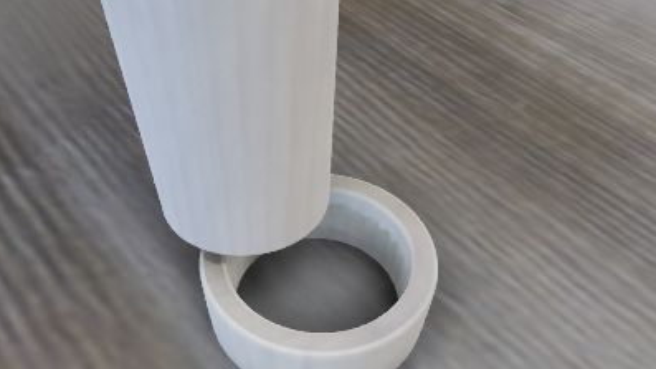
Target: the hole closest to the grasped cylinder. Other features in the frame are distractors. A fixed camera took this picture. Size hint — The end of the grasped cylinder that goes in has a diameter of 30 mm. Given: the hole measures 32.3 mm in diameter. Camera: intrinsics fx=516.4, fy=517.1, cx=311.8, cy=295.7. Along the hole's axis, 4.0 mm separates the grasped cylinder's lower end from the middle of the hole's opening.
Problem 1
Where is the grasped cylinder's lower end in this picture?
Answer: (246,193)
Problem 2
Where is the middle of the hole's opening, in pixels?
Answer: (318,251)
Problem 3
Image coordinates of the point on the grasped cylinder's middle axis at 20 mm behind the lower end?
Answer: (235,92)
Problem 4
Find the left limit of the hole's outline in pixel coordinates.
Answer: (222,255)
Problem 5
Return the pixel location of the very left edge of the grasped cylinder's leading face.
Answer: (162,196)
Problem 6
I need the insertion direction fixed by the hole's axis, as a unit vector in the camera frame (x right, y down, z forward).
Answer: [-0.02, 0.58, 0.81]
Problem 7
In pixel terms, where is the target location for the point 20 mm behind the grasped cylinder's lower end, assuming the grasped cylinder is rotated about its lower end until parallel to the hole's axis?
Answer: (235,94)
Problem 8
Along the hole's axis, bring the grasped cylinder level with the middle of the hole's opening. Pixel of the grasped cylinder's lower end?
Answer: (248,209)
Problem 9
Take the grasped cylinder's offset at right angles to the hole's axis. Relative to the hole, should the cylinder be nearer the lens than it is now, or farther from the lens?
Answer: Nearer
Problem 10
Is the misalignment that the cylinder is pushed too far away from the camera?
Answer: Yes
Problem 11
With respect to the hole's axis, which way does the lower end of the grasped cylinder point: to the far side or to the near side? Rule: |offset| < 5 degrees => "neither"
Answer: neither
